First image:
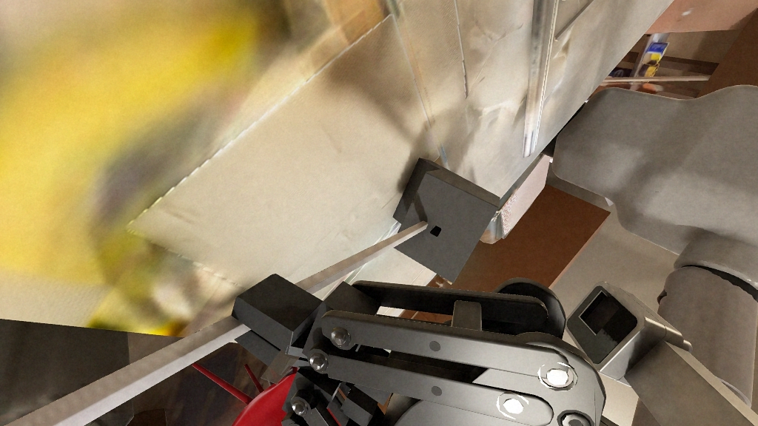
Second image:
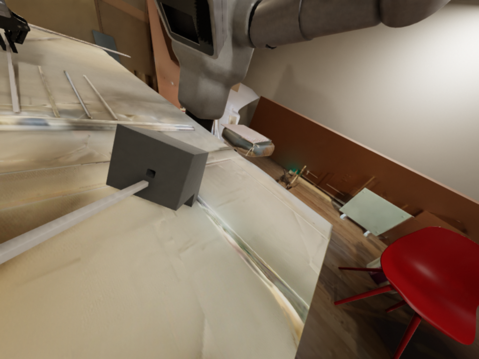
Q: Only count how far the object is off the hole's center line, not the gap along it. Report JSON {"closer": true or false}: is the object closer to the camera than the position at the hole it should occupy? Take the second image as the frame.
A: {"closer": false}

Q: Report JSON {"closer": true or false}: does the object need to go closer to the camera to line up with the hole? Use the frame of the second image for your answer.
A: {"closer": true}

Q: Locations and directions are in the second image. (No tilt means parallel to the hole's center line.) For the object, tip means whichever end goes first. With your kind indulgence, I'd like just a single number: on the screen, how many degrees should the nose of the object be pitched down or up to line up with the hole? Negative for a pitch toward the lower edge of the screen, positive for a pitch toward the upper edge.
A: -4°

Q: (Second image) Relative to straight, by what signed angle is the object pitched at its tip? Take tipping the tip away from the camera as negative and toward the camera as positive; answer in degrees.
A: +3°

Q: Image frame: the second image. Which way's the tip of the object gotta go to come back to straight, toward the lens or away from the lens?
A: Away

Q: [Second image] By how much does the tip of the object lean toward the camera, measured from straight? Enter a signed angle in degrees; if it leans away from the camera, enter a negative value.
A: 3°

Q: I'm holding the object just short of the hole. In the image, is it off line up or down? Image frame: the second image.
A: down

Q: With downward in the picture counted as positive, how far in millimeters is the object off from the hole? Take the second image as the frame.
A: +7 mm
